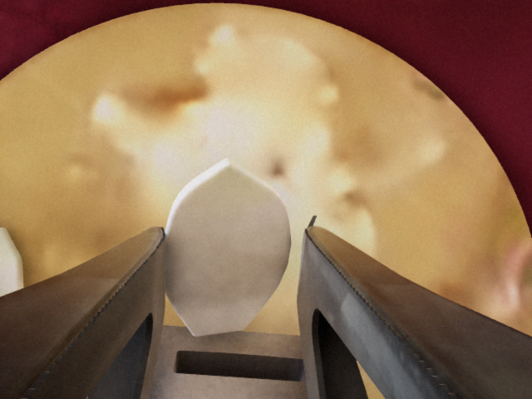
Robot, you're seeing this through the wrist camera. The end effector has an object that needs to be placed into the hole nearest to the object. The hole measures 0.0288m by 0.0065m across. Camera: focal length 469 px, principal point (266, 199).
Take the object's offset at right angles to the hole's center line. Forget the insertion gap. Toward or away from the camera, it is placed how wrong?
Too far away from the camera
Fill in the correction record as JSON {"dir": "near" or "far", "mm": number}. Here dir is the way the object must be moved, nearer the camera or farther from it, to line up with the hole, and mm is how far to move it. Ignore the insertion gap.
{"dir": "near", "mm": 5}
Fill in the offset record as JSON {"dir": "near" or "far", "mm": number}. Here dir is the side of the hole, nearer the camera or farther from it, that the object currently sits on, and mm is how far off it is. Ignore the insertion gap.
{"dir": "far", "mm": 5}
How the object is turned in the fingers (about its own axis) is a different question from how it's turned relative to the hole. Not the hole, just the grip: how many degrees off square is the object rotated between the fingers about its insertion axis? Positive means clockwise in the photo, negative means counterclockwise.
-9.7°
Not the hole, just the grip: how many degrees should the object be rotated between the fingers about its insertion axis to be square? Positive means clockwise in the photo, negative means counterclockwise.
9.7°
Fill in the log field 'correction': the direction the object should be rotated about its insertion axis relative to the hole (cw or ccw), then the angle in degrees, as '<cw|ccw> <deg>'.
cw 10.1
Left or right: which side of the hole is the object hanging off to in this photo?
left
